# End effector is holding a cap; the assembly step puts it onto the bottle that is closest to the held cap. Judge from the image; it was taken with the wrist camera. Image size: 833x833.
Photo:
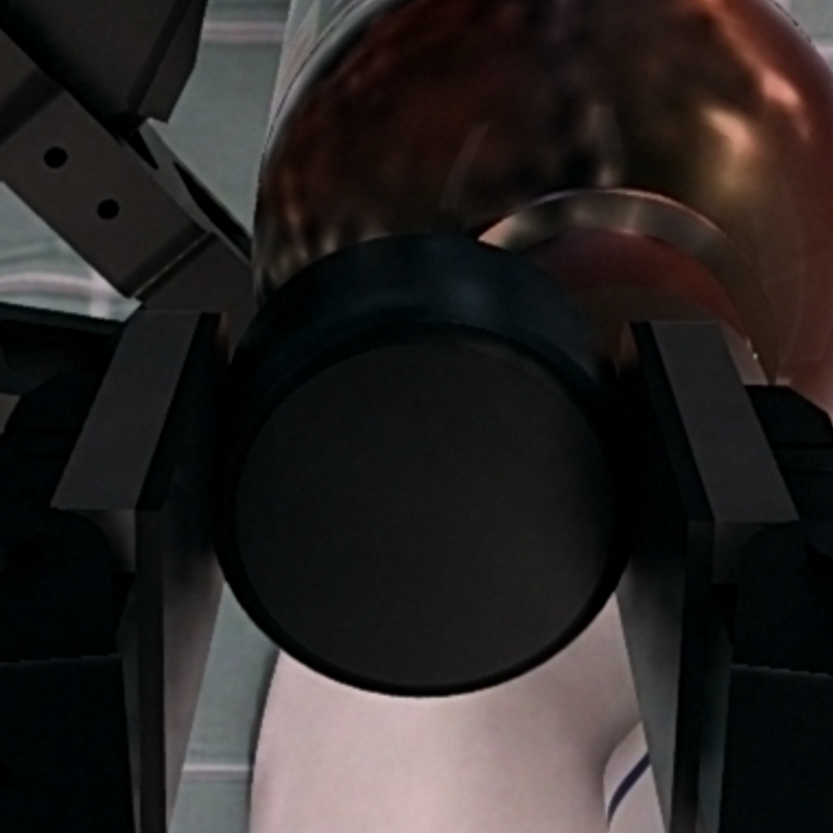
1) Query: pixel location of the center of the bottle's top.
(617, 433)
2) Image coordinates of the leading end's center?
(422, 419)
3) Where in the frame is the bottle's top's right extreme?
(774, 408)
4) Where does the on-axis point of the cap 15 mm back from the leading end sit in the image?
(423, 509)
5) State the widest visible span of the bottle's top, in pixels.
316 px
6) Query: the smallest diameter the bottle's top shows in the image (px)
288 px
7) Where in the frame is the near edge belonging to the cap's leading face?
(388, 233)
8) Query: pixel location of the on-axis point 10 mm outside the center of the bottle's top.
(632, 488)
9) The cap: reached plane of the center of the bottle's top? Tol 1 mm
No
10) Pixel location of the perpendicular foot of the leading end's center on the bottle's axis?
(622, 454)
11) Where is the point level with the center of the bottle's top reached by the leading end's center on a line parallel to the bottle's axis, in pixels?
(420, 398)
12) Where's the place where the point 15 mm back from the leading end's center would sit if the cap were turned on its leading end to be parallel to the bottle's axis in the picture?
(426, 505)
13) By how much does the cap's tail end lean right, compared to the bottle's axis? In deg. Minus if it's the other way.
-1.0
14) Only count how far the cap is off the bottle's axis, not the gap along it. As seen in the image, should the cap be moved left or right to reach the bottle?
Right
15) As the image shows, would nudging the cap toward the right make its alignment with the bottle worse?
No
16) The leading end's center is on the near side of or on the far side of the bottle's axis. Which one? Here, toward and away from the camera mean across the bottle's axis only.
Near side
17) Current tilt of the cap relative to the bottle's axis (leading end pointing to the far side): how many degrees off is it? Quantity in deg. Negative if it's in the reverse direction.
-0.9
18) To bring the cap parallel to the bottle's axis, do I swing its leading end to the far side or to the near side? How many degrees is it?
Far side, 0.9°
